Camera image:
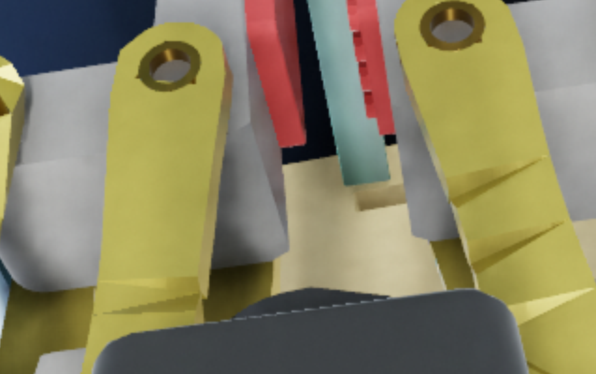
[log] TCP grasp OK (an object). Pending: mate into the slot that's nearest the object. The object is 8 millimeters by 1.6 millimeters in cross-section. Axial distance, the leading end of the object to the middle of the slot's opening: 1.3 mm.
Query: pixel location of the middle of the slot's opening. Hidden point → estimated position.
(384, 196)

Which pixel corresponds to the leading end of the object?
(367, 180)

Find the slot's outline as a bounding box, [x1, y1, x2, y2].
[353, 181, 416, 212]

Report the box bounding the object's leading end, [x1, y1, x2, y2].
[343, 174, 391, 187]

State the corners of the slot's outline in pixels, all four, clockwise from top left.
(353, 192), (413, 181), (416, 201), (355, 212)

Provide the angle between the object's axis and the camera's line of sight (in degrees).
45°

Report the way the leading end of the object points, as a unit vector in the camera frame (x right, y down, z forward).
[0.17, 0.76, 0.63]

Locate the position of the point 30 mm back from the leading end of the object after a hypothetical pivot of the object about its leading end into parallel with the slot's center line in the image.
(332, 75)

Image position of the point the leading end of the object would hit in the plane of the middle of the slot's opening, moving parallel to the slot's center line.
(368, 184)

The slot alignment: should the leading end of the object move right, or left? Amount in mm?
right, 2.0 mm

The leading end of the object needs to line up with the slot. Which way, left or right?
right

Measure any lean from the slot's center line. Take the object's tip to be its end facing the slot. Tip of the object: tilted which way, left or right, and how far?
6° to the left

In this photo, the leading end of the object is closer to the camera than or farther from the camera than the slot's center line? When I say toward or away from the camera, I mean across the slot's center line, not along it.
farther

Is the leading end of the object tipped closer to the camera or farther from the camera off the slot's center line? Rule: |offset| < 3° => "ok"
closer
